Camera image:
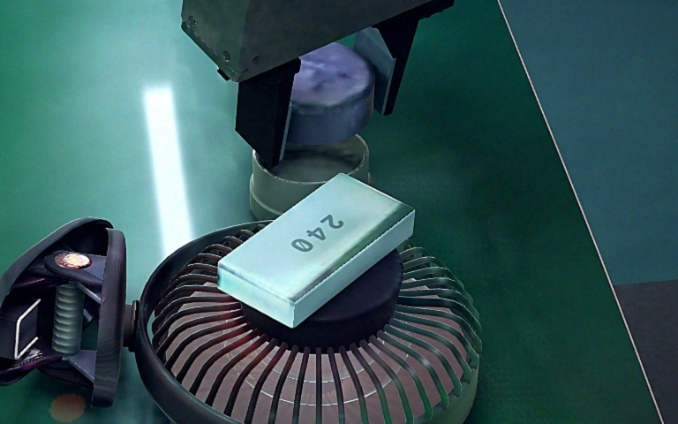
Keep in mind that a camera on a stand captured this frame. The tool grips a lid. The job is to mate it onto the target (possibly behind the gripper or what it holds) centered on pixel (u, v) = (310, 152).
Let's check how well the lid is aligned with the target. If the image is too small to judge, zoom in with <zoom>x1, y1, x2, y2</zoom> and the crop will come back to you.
<zoom>200, 30, 400, 230</zoom>
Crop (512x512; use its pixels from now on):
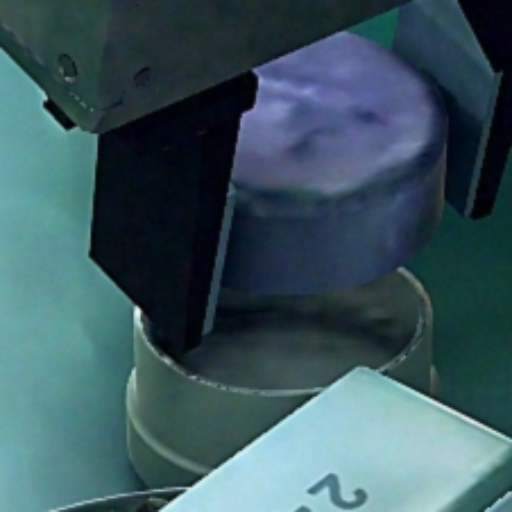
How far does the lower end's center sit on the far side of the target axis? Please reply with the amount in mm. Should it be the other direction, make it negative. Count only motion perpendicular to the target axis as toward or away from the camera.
-3
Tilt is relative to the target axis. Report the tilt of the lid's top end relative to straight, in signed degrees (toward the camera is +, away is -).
+4°
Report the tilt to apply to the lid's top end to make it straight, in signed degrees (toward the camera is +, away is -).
-4°
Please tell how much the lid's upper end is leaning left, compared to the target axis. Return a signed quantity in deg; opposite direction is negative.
-2
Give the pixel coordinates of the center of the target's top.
(283, 314)
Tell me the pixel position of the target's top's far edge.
(282, 233)
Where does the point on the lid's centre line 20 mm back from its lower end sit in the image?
(284, 112)
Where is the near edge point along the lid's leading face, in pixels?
(281, 295)
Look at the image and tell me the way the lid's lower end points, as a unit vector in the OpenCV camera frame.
[-0.04, 0.78, 0.62]
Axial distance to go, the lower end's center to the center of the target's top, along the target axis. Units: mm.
29 mm
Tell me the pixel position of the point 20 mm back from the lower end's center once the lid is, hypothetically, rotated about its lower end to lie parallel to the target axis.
(280, 108)
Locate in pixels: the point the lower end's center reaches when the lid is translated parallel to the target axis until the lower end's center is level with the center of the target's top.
(282, 323)
